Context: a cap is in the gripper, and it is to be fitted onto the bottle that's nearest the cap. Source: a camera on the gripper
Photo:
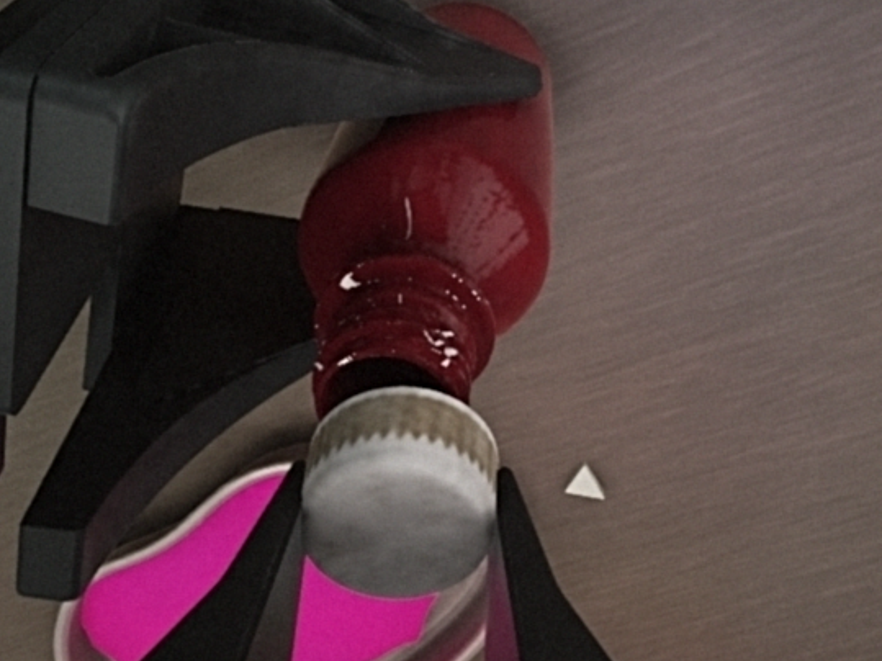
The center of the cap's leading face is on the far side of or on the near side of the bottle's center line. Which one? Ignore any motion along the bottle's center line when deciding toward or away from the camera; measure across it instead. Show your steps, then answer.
Leading end at (404, 459), bottle at (386, 408)
Gap along the axis ≈ 6.4 mm
Pushed straight on, it lands at (410, 430)
Its miss has a component of 17.4 px to the far side
Scale that way ≈ 4.58 px/mm
Offset = 17.4 / 4.58 = 3.8 mm
So: Far side
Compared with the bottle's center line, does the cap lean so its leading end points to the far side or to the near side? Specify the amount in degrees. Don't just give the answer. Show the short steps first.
If it were straight, the cap would be seen about 46° from end-on
It's seen about 45° from end-on
Its back end leans 46 - 45 = 1° to the near side, so its leading end points to the far side
So: 1 degree to the far side
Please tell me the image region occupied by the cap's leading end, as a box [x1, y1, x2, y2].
[310, 385, 497, 526]
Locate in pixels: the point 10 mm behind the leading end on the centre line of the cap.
(398, 508)
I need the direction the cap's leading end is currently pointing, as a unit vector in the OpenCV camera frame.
[-0.03, -0.42, 0.91]
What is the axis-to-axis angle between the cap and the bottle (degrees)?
4
